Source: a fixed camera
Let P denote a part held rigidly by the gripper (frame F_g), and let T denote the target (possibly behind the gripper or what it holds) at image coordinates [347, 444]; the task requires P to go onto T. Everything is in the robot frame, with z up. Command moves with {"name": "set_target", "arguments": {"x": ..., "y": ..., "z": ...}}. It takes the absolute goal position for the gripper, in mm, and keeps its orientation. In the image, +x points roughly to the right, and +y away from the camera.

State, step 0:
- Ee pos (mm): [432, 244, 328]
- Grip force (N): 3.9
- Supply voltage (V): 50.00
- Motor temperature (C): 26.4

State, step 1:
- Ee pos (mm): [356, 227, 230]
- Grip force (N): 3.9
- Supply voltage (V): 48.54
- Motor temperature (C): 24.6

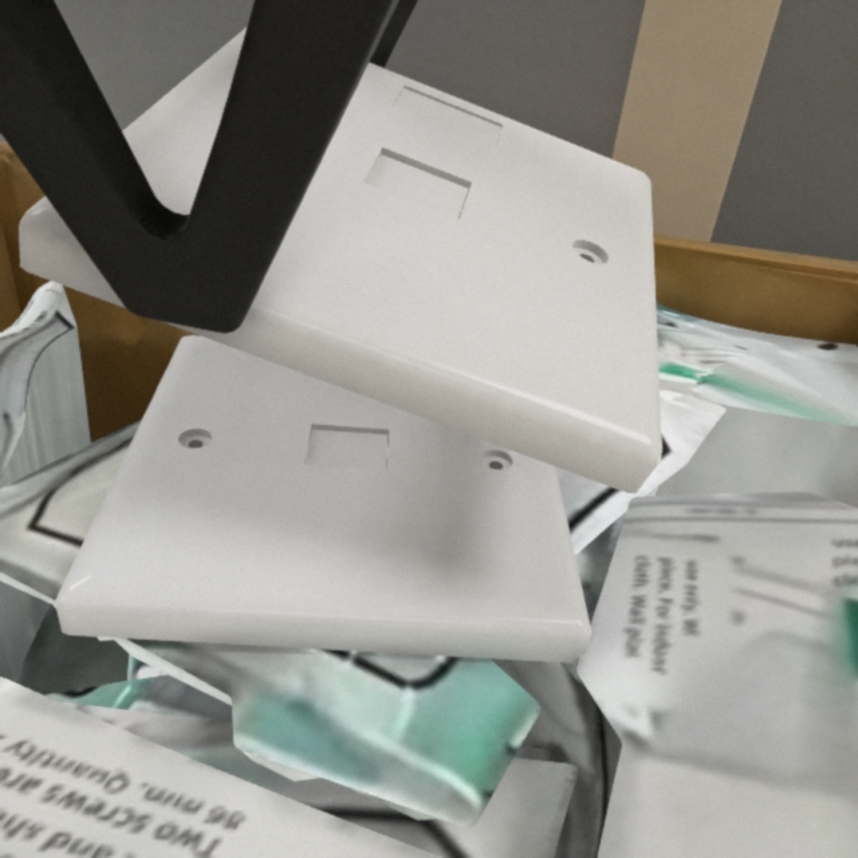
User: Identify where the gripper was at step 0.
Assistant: [432, 244, 328]
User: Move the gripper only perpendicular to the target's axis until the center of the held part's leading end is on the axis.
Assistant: {"name": "set_target", "arguments": {"x": 348, "y": 228, "z": 230}}
